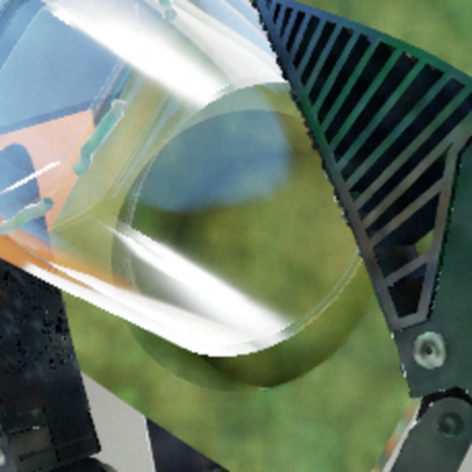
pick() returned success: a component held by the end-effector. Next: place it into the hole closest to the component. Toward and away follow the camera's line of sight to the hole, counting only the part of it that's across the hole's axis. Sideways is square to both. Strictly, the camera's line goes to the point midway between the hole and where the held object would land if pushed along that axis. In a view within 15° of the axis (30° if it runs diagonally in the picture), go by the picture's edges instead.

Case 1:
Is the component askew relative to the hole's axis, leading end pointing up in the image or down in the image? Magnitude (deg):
down, 1°

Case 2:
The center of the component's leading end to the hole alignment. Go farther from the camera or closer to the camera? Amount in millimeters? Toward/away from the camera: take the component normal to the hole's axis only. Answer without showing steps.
farther, 0.2 mm

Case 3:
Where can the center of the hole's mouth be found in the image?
x=237, y=246

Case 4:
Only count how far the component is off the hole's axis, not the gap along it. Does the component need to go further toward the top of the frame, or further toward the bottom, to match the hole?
Further toward the bottom

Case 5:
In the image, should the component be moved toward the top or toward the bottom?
Bottom

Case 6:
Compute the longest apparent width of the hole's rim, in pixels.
287 px

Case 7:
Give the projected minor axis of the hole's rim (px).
264 px

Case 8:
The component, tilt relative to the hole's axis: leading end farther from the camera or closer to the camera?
closer

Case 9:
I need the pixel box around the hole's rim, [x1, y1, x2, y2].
[111, 110, 380, 391]

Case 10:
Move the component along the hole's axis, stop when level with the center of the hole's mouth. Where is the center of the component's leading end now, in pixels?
x=255, y=216

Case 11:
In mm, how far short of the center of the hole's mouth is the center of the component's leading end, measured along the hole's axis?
12.2 mm

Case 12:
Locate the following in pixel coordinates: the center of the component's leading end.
x=239, y=206

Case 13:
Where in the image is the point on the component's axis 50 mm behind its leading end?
x=101, y=112

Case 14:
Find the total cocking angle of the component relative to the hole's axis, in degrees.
15°
